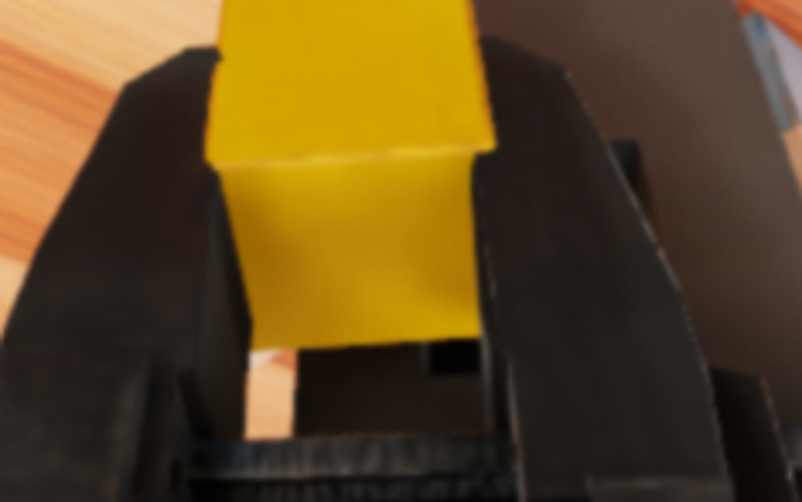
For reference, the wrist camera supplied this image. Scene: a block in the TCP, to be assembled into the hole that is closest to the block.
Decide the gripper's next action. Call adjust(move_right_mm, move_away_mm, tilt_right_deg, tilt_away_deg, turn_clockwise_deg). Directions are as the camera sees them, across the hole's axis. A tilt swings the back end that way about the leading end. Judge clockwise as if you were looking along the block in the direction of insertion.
adjust(19.4, -1.1, -1, -1, 2)
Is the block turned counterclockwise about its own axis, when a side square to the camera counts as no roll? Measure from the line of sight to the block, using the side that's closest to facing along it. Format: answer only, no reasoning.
No
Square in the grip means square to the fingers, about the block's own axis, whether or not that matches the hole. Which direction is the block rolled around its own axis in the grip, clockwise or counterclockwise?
Counterclockwise
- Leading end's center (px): (370, 228)
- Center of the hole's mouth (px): (540, 247)
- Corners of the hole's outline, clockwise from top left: (415, 149), (641, 138), (692, 367), (420, 375)
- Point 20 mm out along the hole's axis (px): (535, 129)
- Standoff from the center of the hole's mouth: 4.2 mm
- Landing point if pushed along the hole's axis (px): (374, 251)
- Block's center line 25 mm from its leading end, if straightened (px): (347, 75)
